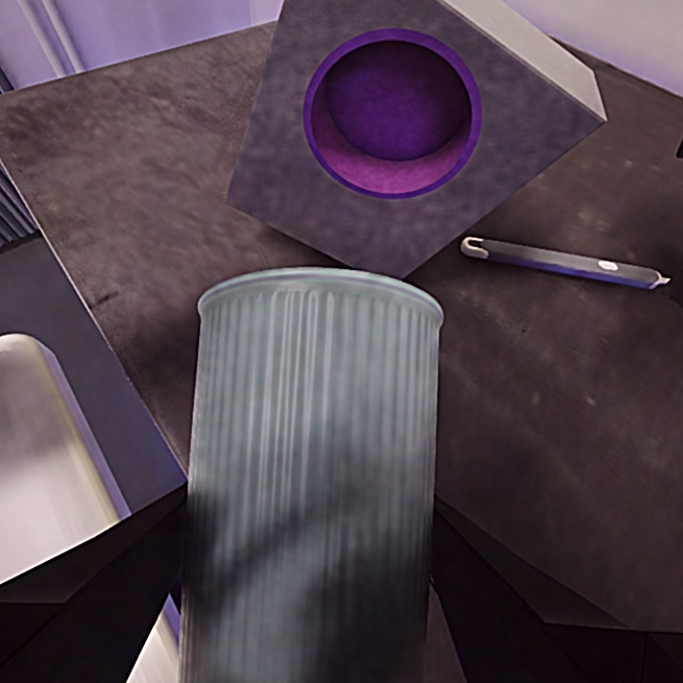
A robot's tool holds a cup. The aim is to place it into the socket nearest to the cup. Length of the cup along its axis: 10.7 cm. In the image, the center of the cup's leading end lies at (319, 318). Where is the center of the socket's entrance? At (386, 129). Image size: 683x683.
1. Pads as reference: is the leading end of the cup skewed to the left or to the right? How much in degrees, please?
0°

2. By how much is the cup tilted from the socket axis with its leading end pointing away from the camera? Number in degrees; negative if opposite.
-9

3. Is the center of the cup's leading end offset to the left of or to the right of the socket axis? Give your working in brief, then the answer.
Leading end at (319, 318), socket at (386, 129)
Gap along the axis ≈ 118.8 mm
Pushed straight in, it lands at (379, 128)
Its miss has a component of 7.2 px to the left
Scale that way ≈ 1.89 px/mm
Offset = 7.2 / 1.89 = 3.8 mm
Answer: left

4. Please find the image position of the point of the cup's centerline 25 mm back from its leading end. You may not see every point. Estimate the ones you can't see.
(315, 391)

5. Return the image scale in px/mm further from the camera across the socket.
1.7

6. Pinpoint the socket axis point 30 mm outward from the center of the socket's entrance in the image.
(376, 165)
